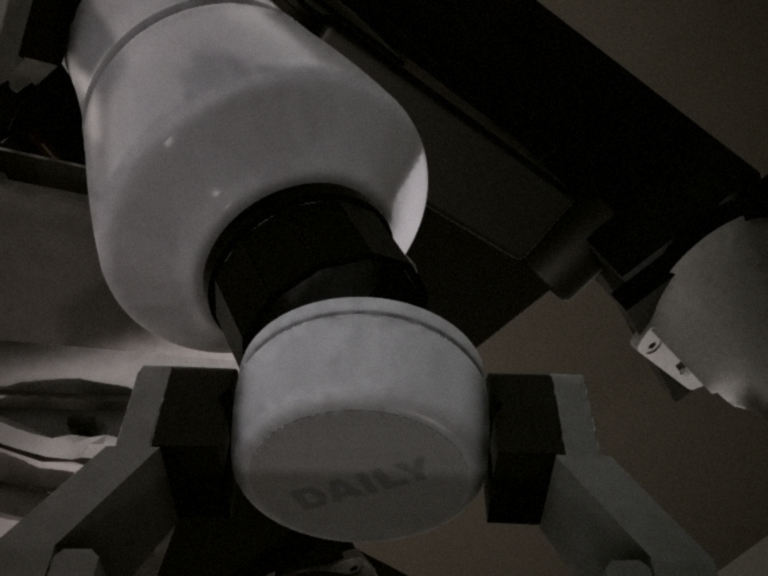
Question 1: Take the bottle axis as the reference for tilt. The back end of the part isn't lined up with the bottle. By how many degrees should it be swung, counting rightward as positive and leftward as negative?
+24°
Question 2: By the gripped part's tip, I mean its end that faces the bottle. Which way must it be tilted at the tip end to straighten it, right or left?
left
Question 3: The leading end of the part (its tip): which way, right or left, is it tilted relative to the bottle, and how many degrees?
Right, 24°
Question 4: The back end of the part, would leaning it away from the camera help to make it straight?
Yes
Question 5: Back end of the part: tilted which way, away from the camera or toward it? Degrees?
Toward the camera, 10°
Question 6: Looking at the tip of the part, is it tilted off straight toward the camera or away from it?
Away
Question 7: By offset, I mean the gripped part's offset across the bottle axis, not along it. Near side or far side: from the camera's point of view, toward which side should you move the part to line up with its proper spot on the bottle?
Near side
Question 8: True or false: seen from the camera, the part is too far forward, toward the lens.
False
